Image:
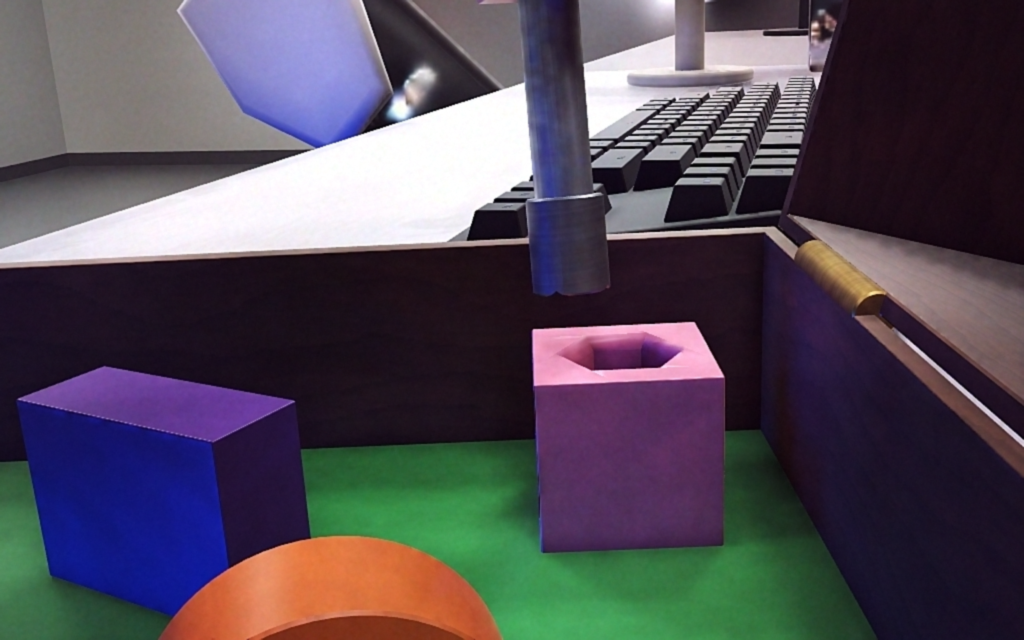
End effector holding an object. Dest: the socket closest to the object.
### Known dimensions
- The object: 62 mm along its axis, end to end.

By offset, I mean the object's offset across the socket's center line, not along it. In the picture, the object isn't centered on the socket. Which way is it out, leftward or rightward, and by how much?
Leftward, 7 mm
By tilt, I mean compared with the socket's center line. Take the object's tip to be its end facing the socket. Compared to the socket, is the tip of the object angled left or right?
Right.
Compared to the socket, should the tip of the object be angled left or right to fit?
Left.
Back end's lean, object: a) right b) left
b
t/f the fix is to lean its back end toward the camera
true
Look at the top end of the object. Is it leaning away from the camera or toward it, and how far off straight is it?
Away from the camera, 8.3 degrees
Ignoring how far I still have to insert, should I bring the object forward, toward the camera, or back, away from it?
I should bring it forward.
